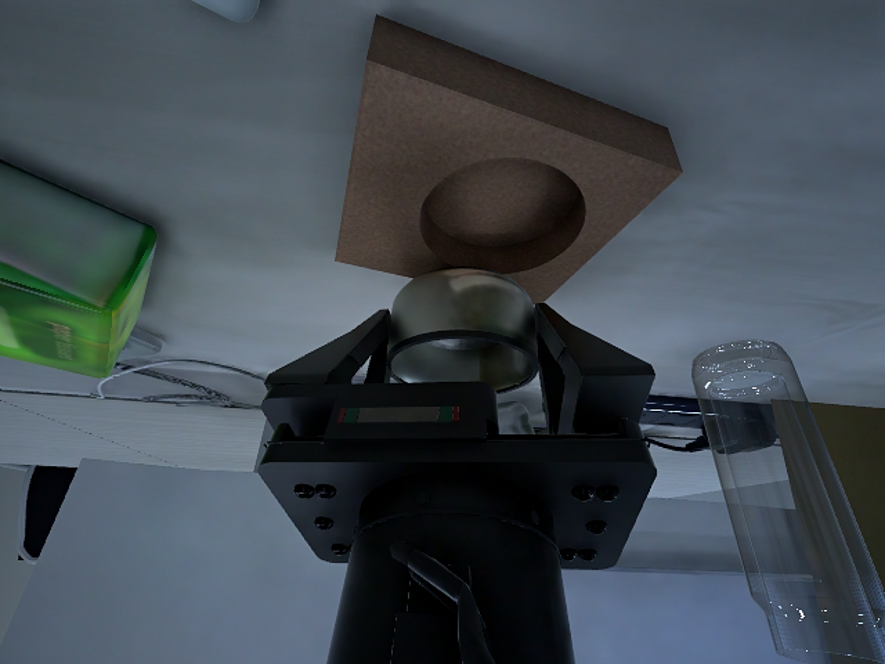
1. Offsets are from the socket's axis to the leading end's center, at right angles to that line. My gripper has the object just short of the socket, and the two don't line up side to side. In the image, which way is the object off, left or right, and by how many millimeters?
Left, 18 mm
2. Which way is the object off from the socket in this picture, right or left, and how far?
Left, 18 mm
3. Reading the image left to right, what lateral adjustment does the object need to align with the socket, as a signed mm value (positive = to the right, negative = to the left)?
+18 mm
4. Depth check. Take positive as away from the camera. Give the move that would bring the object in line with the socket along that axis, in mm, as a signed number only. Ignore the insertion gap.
-39
